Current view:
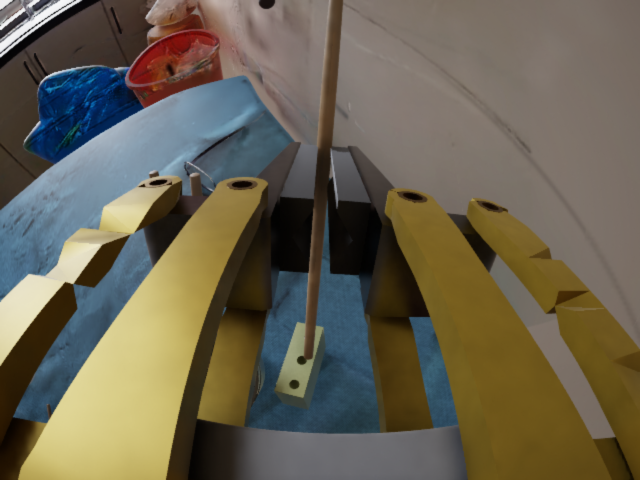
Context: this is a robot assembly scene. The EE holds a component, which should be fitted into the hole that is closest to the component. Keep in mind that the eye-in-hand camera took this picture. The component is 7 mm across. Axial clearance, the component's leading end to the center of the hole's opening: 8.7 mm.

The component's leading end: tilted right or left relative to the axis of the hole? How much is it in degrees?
10° left
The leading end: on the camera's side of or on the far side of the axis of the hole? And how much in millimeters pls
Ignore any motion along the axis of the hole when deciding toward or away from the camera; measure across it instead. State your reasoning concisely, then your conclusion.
Leading end at x=308, y=356, hole at x=301, y=360
Gap along the axis ≈ 8.7 mm
Pushed straight in, it lands at x=309, y=360
Its miss has a component of 2.4 px towards the camera
Scale that way ≈ 1.2 px/mm
Offset = 2.4 / 1.2 = 2.0 mm
=> 2.0 mm to the camera's side
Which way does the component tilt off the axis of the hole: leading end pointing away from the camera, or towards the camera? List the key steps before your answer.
Leading end at x=308, y=356
50 mm back along its center line: x=311, y=309
If it were straight, that would be at x=300, y=322
The difference has a component of 11.6 px away from the camera
At about 1.43 px/mm, that's 11.6 / 1.43 = 8.1 mm
Its back end leans asin(8.1 / 50) = 9° that way, so its leading end points towards the camera
=> Towards
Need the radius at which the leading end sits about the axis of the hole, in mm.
5.7
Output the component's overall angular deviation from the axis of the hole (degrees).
14
